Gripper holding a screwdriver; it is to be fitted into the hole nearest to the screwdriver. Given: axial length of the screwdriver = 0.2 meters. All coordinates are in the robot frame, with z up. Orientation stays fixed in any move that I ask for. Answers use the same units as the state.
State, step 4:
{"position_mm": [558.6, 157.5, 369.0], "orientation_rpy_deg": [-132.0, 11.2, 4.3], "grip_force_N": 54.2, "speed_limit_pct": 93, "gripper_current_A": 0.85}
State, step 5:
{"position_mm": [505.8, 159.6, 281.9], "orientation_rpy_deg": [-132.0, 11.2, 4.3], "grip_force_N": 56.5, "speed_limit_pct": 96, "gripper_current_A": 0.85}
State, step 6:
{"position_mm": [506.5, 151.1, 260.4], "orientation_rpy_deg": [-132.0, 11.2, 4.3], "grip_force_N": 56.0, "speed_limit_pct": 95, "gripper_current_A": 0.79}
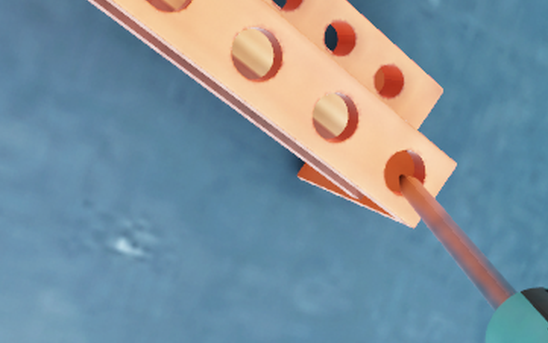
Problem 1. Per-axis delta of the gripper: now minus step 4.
[-52.1, -6.4, -108.6]
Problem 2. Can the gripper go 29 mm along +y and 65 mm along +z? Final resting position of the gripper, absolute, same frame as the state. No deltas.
[506.5, 180.1, 325.4]
